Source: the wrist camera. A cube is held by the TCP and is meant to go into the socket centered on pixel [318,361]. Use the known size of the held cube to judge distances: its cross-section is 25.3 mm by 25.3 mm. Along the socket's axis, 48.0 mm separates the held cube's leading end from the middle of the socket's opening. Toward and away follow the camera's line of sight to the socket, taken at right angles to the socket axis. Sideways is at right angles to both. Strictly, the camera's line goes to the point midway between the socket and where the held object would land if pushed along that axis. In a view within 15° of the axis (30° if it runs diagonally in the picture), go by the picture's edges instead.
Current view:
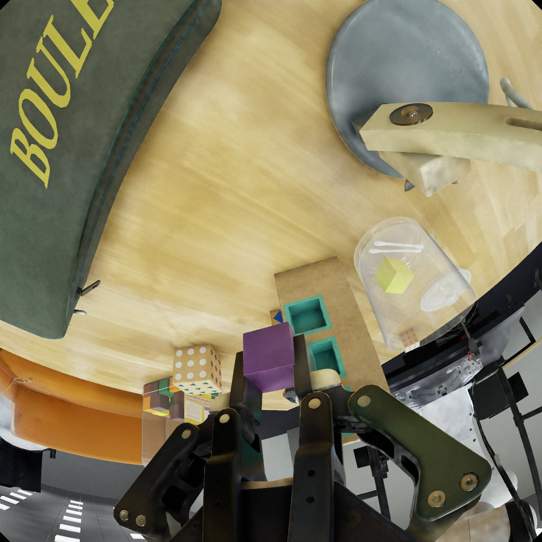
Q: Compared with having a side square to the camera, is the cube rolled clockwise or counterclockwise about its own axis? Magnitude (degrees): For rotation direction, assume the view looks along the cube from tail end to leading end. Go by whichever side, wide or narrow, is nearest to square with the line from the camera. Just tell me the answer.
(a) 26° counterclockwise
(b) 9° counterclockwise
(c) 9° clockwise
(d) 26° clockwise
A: d

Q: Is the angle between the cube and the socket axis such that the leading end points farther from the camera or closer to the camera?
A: Closer

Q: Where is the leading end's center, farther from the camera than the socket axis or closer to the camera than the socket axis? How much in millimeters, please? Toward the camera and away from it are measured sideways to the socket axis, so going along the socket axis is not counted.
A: Closer, 13 mm

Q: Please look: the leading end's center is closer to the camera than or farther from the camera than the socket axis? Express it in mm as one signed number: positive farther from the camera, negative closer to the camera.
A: -13

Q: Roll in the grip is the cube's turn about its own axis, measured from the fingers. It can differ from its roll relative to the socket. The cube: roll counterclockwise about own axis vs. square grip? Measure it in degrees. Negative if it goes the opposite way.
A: -1

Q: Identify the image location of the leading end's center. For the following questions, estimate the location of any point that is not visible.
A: x=282, y=369

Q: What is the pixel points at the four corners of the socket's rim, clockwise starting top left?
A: x=296, y=350, x=331, y=340, x=341, y=373, x=303, y=383

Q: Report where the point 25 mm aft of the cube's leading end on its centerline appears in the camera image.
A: x=266, y=348

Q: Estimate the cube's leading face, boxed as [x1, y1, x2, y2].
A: [260, 345, 307, 393]

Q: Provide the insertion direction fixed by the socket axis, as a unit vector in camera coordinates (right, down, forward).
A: [0.27, 0.64, 0.72]

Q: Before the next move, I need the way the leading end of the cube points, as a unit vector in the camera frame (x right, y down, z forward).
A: [0.34, 0.70, 0.63]

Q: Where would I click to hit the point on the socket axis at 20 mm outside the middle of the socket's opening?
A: x=315, y=351

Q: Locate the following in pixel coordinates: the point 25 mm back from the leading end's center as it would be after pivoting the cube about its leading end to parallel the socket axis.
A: x=270, y=352

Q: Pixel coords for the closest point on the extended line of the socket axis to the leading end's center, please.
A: x=309, y=333

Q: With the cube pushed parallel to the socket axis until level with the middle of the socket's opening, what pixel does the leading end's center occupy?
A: x=297, y=389

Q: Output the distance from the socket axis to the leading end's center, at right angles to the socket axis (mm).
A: 26 mm
